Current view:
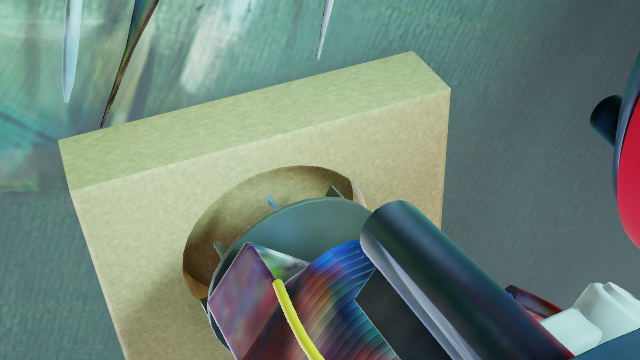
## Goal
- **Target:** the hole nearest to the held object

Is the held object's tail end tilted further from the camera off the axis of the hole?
no

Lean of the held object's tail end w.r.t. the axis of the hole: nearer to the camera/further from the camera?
nearer

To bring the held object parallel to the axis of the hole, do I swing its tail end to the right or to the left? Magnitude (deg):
left, 5°

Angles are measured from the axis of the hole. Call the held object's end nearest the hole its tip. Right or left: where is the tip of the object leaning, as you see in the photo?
left

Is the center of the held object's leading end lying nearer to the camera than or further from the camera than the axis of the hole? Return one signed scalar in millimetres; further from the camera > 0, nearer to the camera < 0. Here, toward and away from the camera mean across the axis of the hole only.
5.7

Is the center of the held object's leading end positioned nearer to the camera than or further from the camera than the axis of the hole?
further
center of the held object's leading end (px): [292, 268]
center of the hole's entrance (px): [279, 246]
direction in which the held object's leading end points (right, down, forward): [-0.43, -0.48, 0.76]
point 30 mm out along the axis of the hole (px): [310, 307]
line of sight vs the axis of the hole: 46°
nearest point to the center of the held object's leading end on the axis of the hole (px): [285, 258]
